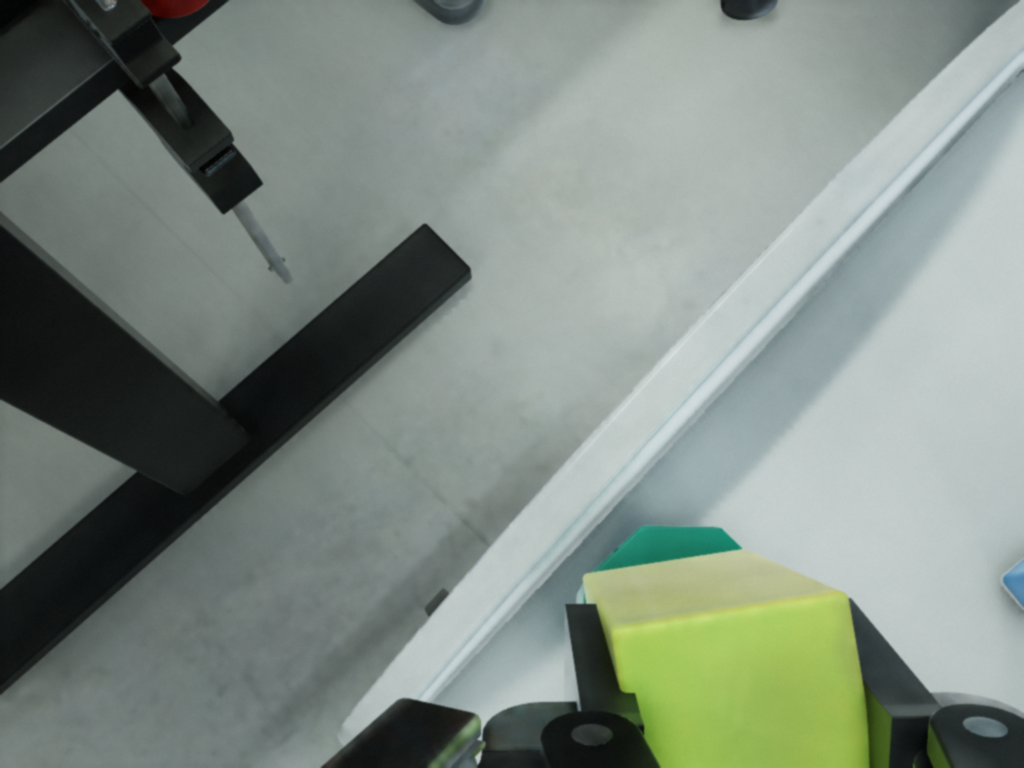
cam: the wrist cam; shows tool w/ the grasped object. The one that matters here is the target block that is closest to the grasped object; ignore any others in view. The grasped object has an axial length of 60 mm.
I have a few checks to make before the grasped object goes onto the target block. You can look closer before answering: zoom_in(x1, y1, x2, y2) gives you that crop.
zoom_in(490, 338, 920, 768)
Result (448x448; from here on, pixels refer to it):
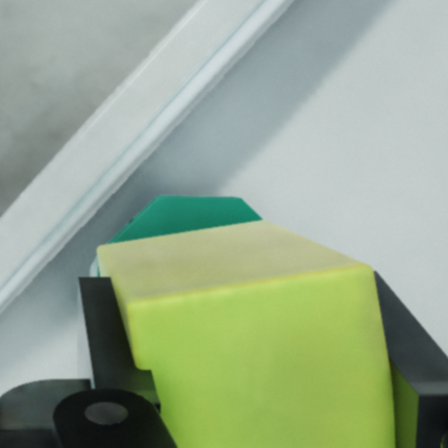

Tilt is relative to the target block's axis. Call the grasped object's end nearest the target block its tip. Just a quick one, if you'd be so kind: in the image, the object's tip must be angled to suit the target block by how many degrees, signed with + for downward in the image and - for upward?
+11°

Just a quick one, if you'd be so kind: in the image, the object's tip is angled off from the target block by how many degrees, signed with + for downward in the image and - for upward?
-11°

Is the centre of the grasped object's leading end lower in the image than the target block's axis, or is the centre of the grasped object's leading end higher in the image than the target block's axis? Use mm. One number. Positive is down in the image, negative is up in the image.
+3.9
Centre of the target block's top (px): (200, 298)
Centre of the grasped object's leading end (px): (195, 317)
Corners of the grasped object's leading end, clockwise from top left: (95, 245), (268, 218), (296, 389), (122, 416)
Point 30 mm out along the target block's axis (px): (225, 289)
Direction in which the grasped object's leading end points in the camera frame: [0.00, 0.06, 1.00]
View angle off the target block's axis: 8°
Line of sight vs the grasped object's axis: 13°

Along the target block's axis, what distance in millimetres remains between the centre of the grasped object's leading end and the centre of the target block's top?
Hard to tell from nearly end-on: probably 6 to 29 mm. A side view would settle it.
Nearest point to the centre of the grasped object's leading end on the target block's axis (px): (213, 293)
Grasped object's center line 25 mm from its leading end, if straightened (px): (216, 312)
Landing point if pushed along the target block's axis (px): (184, 319)
